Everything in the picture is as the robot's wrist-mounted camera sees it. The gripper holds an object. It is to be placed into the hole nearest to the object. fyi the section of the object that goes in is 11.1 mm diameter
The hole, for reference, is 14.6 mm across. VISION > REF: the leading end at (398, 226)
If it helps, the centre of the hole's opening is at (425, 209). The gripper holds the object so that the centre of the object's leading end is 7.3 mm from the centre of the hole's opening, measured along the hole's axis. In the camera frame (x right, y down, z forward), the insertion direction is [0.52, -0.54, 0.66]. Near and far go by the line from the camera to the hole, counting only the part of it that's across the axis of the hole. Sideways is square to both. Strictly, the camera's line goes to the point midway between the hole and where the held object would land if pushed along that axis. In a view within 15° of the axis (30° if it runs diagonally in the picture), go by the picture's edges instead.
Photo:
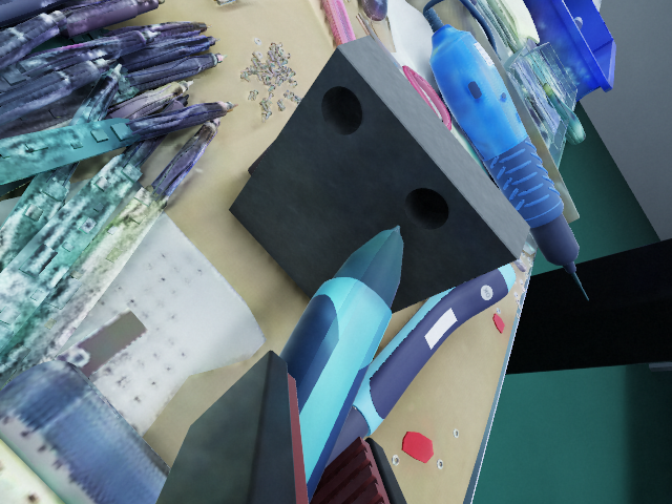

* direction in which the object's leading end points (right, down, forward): [0.47, -0.67, 0.57]
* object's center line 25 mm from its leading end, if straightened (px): (361, 271)
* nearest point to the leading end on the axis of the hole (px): (417, 220)
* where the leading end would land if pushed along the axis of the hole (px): (407, 215)

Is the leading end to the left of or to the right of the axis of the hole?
left

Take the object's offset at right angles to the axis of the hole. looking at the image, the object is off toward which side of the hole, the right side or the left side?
the left side

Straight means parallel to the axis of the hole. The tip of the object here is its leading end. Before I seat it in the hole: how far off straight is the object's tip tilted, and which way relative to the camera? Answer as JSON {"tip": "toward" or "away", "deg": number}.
{"tip": "toward", "deg": 7}

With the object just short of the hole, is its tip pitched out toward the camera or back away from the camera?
Out toward the camera

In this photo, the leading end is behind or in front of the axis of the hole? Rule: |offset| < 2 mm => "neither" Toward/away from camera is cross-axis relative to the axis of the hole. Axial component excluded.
behind

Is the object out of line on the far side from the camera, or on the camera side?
On the far side from the camera, 6 mm.

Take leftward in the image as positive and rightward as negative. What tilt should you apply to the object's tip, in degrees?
-6°
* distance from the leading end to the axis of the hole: 7 mm
